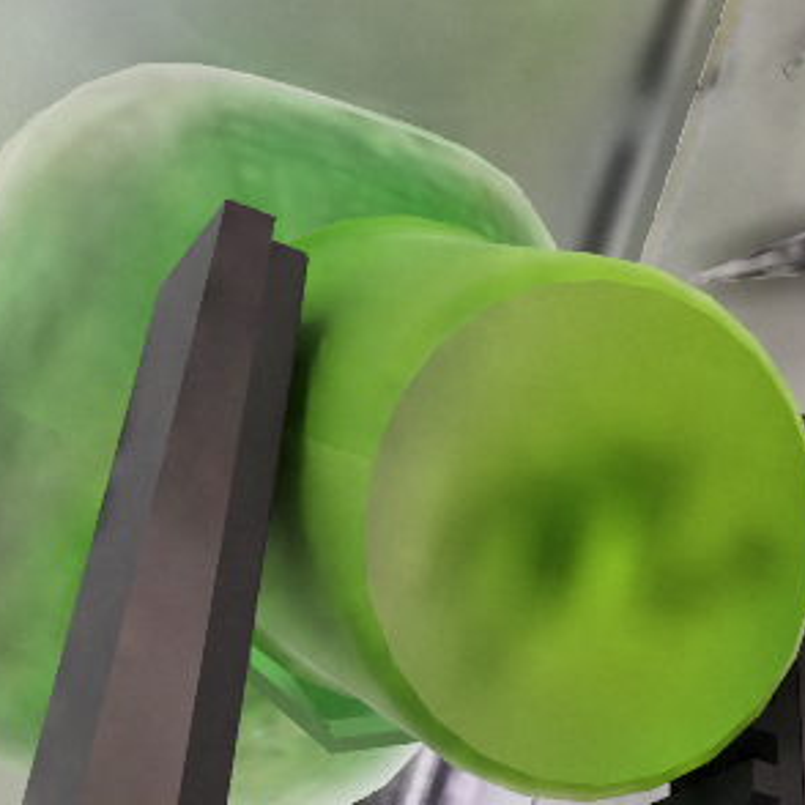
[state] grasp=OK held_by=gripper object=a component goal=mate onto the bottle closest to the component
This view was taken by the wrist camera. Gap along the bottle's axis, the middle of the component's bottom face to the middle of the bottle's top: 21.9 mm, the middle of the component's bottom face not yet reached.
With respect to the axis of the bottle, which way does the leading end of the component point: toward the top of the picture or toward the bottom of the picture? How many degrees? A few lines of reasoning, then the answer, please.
Leading end at [394, 450]
30 mm back along its center line: [564, 485]
If it were straight, that would be at [525, 531]
The difference has a component of 43.0 px toward the top of the picture
At about 16.16 px/mm, that's 43.0 / 16.16 = 2.7 mm
Its tail end leans asin(2.7 / 30) = 5° that way, so its leading end points toward the bottom of the picture
Answer: Down, 5°

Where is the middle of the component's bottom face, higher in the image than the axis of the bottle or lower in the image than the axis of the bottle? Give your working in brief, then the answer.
Leading end at [394, 450], bottle at [388, 589]
Gap along the axis ≈ 21.9 mm
Pushed straight on, it lands at [329, 410]
Its miss has a component of 182.2 px toward the top of the picture
Scale that way ≈ 10.95 px/mm
Offset = 182.2 / 10.95 = 16.6 mm
Answer: Higher

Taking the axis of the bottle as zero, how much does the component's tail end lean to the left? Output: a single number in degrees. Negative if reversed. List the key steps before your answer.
Leading end at [394, 450]
30 mm back along its center line: [564, 485]
If it were straight, that would be at [525, 531]
The difference has a component of 40.1 px to the right
At about 15.22 px/mm, that's 40.1 / 15.22 = 2.6 mm
Its tail end leans asin(2.6 / 30) = 5° that way, so its leading end points to the left
Answer: -5
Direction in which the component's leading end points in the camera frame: [-0.33, 0.09, 0.94]
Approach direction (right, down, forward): [-0.25, 0.00, 0.97]
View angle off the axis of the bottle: 21°
